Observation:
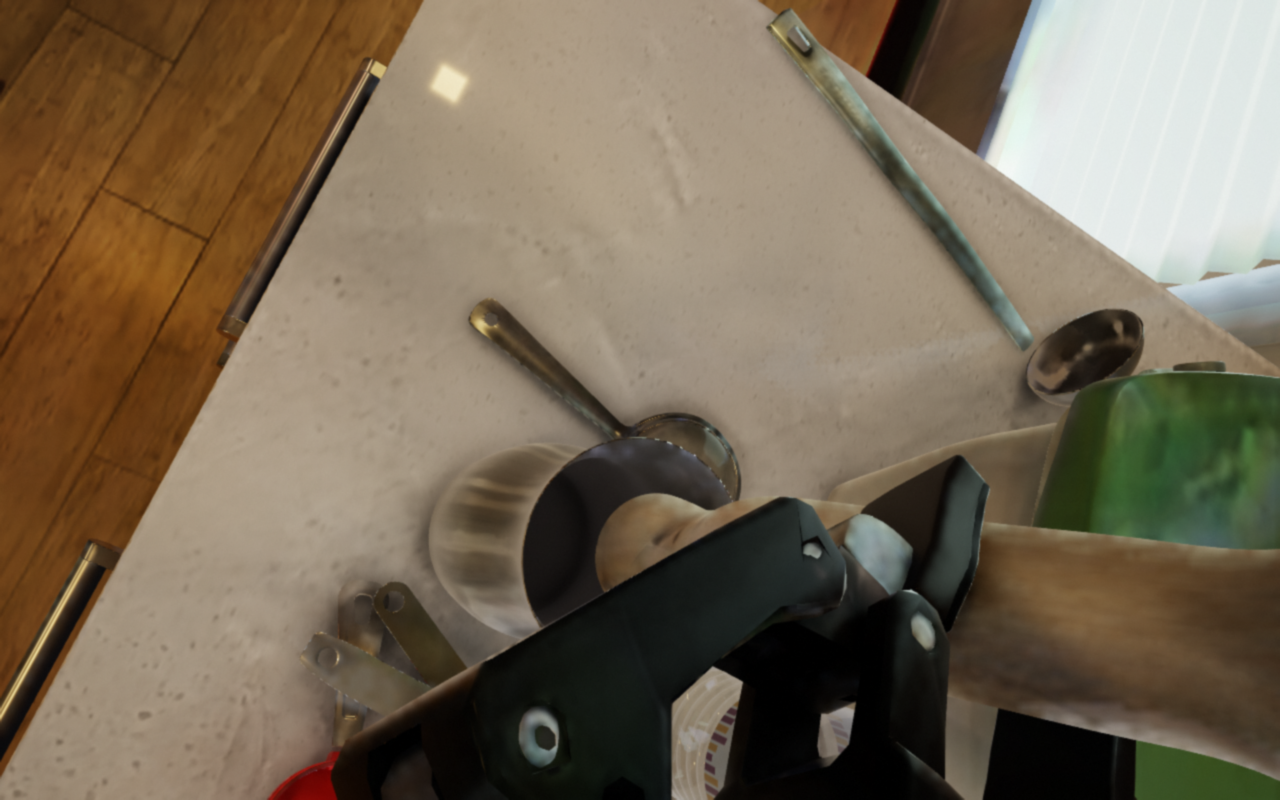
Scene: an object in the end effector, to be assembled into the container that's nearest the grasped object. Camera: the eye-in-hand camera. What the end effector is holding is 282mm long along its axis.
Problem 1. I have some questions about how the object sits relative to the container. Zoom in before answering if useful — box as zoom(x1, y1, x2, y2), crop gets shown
zoom(410, 320, 800, 710)
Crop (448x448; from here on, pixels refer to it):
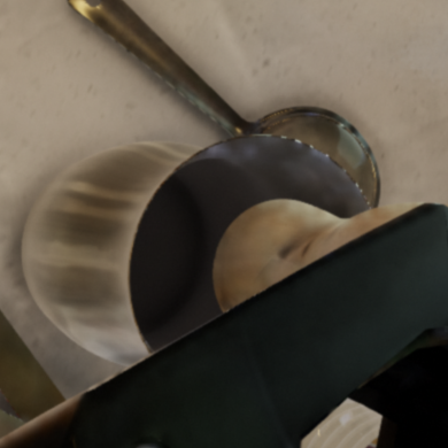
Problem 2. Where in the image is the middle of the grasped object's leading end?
[281, 272]
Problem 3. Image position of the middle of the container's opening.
[262, 271]
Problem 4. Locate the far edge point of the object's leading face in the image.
[347, 282]
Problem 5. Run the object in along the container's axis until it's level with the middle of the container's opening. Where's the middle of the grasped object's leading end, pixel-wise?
[277, 271]
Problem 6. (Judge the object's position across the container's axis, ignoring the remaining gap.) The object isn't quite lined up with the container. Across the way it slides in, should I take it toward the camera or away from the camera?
toward
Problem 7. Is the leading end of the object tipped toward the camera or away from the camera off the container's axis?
away
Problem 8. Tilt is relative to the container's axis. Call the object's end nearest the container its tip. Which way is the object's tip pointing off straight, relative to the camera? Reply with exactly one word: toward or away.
away
